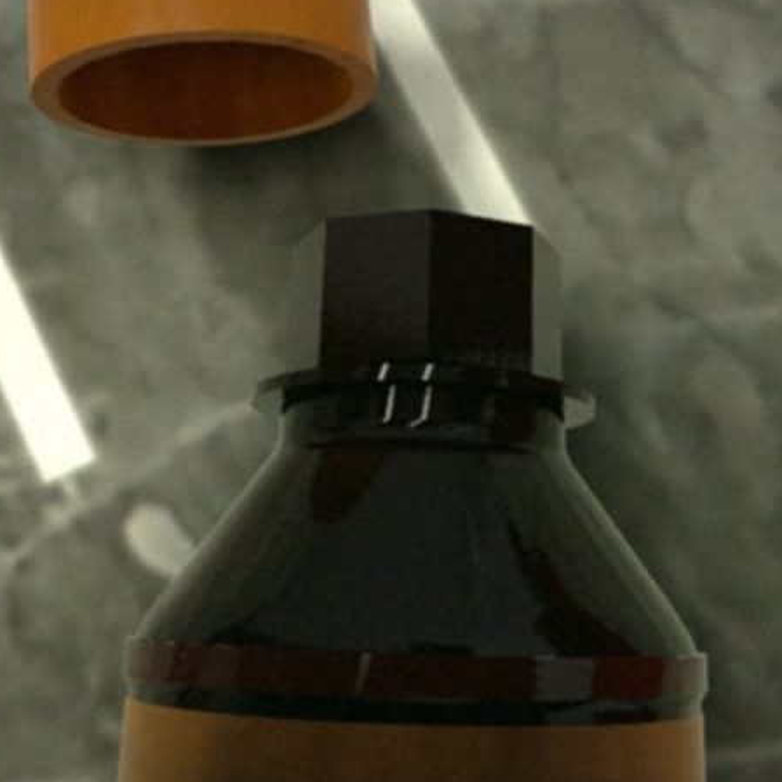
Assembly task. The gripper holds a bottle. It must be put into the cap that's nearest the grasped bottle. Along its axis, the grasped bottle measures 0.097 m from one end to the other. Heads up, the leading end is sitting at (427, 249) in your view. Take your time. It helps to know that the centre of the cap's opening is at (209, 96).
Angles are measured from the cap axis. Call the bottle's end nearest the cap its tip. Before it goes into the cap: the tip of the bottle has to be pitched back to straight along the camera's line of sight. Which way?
Toward the lens
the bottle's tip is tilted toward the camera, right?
no
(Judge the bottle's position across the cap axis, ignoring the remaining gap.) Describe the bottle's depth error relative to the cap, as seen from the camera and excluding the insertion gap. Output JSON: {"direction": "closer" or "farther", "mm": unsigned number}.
{"direction": "farther", "mm": 3.7}
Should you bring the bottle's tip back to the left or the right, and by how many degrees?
The left, 7°
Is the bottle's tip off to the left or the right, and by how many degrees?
The right, 7°
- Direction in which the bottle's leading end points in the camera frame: [0.03, -0.96, 0.27]
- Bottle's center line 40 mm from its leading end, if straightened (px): (472, 736)
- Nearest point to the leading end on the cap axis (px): (219, 256)
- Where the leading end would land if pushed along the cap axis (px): (413, 97)
